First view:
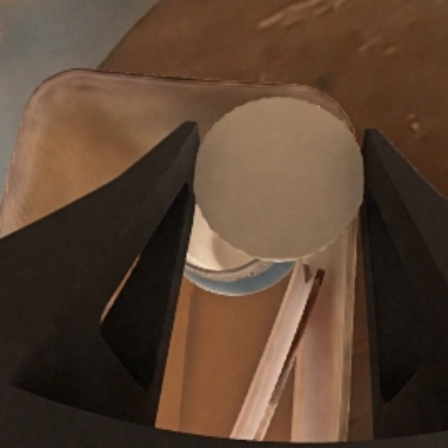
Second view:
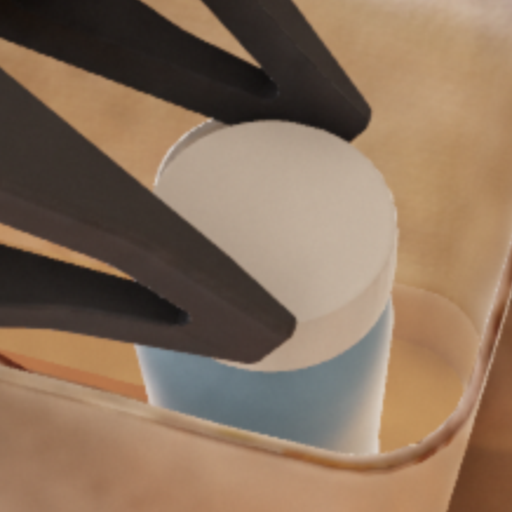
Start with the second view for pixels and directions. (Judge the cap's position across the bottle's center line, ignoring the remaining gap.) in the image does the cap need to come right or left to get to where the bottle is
left
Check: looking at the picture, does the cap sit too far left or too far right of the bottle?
Too far right
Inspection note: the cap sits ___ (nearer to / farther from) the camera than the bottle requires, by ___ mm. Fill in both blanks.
Nearer to, 17.3 mm
